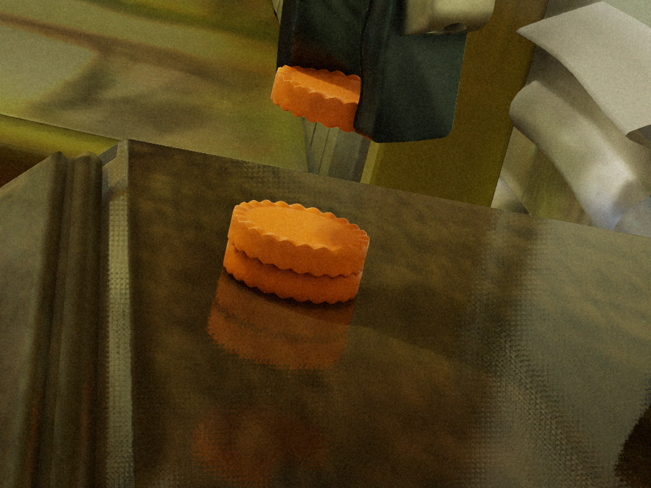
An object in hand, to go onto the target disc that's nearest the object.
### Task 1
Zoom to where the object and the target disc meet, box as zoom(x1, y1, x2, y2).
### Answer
zoom(190, 60, 450, 320)
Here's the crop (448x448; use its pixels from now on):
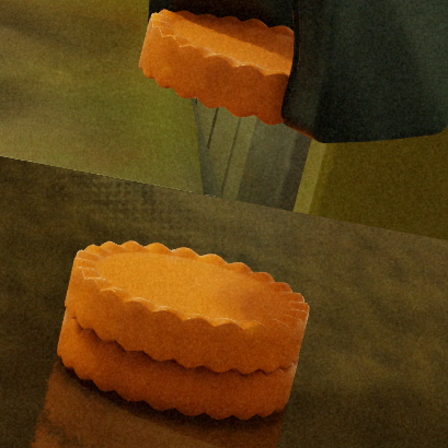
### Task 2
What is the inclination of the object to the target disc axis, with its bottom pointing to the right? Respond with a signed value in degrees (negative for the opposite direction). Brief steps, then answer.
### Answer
Bottom at [255, 95]
10 mm back along its center line: [274, 22]
If it were straight, that would be at [272, 22]
The difference has a component of 1.5 px to the right
At about 7.65 px/mm, that's 1.5 / 7.65 = 0.2 mm
Its tail end leans asin(0.2 / 10) = 1° that way, so its bottom points to the left
So: -1
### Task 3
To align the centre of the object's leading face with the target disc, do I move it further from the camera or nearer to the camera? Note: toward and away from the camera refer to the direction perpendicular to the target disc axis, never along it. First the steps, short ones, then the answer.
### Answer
Bottom at [255, 95], target disc at [192, 281]
Gap along the axis ≈ 25.1 mm
Pushed straight on, it lands at [213, 273]
Its miss has a component of 12.0 px further from the camera
Scale that way ≈ 2.04 px/mm
Offset = 12.0 / 2.04 = 5.9 mm
So: Nearer
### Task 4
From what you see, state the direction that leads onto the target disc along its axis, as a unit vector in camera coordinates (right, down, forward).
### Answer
[-0.22, 0.93, 0.28]
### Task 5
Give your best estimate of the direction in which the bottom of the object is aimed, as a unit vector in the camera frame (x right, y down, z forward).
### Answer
[-0.24, 0.93, 0.28]
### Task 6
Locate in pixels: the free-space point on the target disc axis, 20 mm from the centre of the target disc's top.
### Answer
[226, 137]
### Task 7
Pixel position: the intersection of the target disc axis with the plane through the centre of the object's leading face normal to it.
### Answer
[235, 100]
